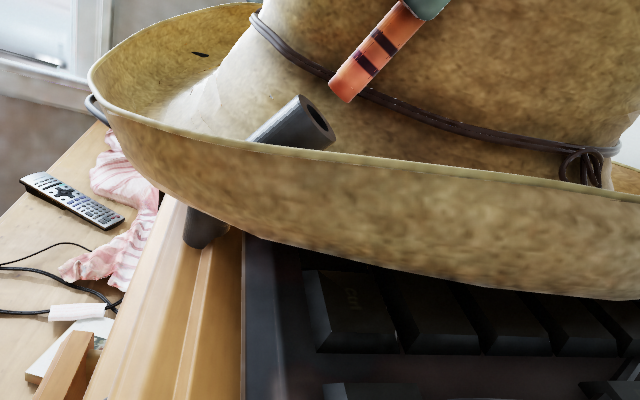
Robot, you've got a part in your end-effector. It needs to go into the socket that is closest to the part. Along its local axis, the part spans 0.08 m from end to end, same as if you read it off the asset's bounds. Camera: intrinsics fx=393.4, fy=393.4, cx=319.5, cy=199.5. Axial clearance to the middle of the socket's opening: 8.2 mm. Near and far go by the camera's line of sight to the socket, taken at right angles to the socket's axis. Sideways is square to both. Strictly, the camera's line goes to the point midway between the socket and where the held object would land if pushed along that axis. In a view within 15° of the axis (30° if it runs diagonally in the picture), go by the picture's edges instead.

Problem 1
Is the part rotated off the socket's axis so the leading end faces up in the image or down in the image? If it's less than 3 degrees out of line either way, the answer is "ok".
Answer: down
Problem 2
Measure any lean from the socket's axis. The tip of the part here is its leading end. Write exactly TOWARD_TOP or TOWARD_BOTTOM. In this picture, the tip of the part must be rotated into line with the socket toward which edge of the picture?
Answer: TOWARD_TOP
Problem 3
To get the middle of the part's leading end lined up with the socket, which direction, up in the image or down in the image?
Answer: down
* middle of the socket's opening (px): (317, 117)
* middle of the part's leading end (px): (337, 93)
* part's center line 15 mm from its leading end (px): (377, 49)
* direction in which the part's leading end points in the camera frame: [-0.66, 0.65, 0.38]
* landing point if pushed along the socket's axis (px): (314, 113)
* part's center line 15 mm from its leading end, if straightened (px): (383, 55)
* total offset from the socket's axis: 1.6 mm
